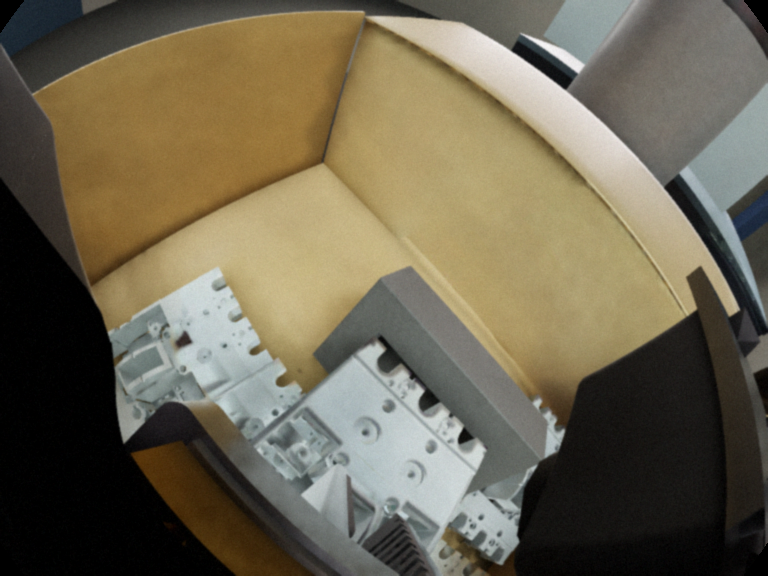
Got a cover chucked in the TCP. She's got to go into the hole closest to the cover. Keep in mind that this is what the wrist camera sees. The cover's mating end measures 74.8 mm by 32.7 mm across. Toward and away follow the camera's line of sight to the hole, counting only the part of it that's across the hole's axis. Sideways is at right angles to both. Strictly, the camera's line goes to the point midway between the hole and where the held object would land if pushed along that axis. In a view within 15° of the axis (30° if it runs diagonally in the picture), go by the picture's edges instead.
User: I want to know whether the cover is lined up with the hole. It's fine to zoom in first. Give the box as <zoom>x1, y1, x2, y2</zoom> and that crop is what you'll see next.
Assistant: <zoom>260, 200, 580, 520</zoom>
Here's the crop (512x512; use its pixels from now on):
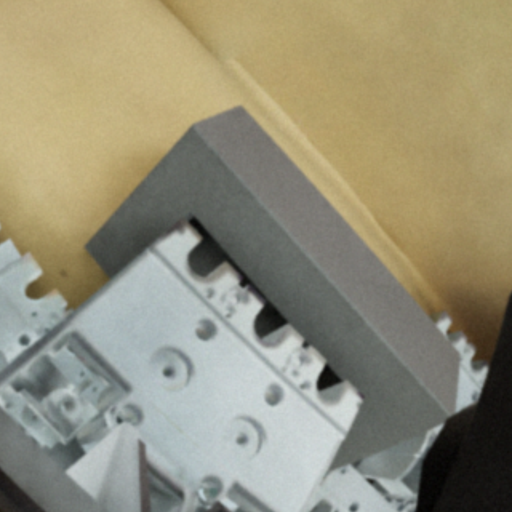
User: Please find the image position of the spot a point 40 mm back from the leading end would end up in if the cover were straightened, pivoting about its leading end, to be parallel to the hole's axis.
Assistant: (178, 414)
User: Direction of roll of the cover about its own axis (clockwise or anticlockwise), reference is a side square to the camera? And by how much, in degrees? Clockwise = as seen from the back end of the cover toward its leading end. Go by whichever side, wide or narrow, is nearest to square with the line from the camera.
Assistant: clockwise, 14°
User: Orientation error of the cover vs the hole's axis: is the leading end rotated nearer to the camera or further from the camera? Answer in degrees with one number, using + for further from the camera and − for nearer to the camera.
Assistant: -12
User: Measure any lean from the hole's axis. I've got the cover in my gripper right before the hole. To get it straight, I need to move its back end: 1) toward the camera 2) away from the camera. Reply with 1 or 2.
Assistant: 1
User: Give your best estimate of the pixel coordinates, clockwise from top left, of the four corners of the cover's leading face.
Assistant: (183, 216), (364, 396), (295, 420), (136, 266)
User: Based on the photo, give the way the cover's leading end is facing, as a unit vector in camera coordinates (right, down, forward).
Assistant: [0.54, -0.38, 0.75]
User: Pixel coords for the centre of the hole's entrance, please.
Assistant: (235, 328)
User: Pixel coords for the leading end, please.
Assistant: (245, 331)
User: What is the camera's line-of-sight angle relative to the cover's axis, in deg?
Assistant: 53°
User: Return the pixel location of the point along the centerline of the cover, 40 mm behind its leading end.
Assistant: (168, 428)
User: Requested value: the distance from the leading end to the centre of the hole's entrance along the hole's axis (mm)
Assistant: 14.4 mm
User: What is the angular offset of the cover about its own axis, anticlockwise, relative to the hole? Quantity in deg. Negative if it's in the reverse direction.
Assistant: 1
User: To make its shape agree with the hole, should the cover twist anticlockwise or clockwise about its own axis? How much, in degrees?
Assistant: clockwise, 1°
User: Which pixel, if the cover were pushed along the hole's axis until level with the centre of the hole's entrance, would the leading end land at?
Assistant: (262, 308)
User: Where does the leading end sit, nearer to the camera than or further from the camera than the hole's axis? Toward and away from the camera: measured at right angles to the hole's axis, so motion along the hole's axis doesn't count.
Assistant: nearer
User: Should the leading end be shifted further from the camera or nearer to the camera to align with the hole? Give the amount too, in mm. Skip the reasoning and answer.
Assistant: further, 13.8 mm
